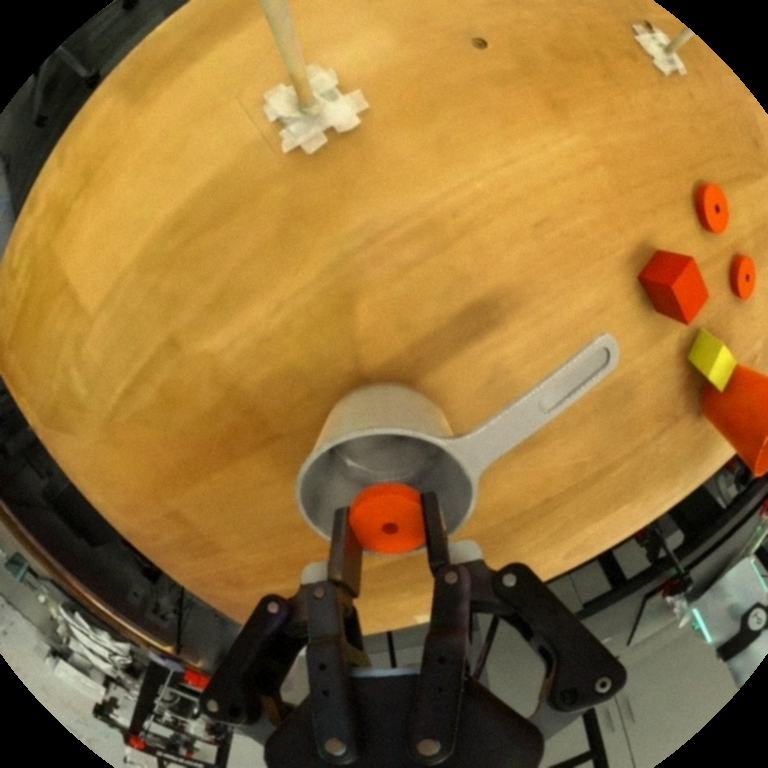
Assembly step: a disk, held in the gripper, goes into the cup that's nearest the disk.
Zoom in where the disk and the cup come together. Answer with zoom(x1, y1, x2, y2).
zoom(220, 350, 500, 630)
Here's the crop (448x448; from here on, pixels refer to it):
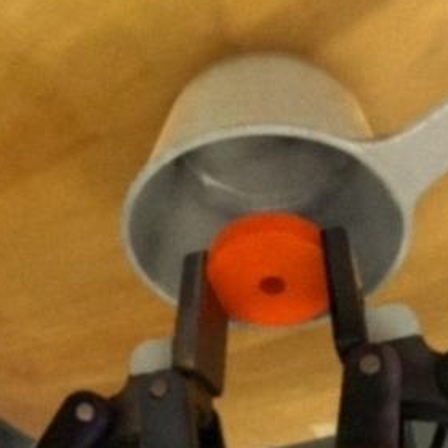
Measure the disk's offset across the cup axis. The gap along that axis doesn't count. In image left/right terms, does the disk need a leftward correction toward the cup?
Yes
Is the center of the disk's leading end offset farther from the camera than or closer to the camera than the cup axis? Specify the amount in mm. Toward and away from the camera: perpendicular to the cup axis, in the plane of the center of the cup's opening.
1.1 mm farther
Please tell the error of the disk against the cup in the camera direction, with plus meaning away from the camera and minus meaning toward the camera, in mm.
+1.1 mm
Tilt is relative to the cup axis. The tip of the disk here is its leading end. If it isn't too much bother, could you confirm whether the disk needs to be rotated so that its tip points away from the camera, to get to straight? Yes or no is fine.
No
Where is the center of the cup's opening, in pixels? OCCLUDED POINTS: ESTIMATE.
x=266, y=248
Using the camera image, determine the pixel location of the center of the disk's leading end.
x=272, y=261
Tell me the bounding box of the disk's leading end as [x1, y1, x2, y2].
[208, 211, 336, 304]
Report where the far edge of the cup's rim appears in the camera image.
x=266, y=326
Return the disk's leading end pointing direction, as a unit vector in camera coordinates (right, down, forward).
[0.04, -0.33, 0.94]
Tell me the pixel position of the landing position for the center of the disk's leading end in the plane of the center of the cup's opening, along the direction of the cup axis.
x=272, y=250
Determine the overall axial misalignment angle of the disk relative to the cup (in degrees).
6
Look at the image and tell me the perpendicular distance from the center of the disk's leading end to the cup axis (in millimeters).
2.1
